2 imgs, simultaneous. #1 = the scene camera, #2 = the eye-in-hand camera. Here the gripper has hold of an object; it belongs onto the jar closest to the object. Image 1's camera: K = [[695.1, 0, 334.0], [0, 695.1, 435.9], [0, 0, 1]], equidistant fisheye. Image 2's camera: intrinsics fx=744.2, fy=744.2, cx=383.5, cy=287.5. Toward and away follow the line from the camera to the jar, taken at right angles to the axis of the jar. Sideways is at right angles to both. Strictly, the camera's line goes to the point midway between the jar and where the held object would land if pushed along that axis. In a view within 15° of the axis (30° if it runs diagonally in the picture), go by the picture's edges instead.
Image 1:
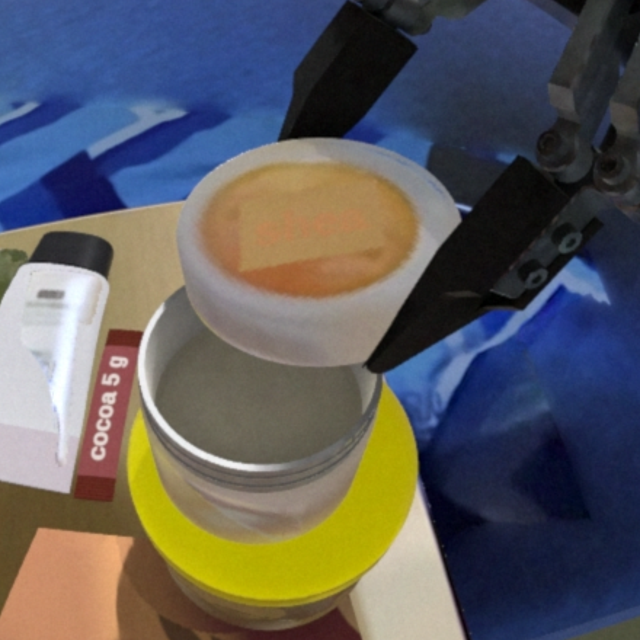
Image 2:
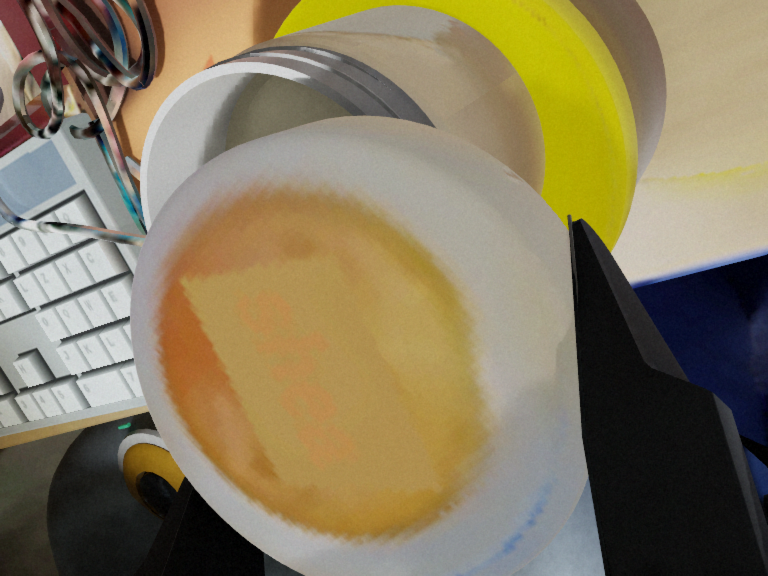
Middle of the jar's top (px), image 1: [261, 357]
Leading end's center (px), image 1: [319, 261]
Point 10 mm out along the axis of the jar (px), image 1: [262, 334]
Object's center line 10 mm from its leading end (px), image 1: [319, 232]
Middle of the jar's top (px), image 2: [277, 243]
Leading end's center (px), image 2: [377, 345]
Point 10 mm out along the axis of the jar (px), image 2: [242, 267]
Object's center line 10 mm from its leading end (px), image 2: [349, 373]
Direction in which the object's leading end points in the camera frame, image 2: [0.39, -0.33, 0.86]
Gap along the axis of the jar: 11.4 mm
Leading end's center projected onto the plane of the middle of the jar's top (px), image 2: [410, 310]
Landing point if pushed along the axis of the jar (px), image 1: [315, 288]
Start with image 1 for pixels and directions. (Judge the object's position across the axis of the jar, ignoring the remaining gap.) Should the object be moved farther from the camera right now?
No
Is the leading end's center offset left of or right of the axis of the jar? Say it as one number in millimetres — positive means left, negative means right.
-11.8
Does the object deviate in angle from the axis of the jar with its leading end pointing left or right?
Right
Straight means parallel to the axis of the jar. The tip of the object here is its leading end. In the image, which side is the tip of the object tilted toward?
Right
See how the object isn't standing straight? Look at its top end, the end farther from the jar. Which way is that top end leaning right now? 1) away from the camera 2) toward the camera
1
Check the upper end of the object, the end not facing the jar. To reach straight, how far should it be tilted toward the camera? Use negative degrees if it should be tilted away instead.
5°
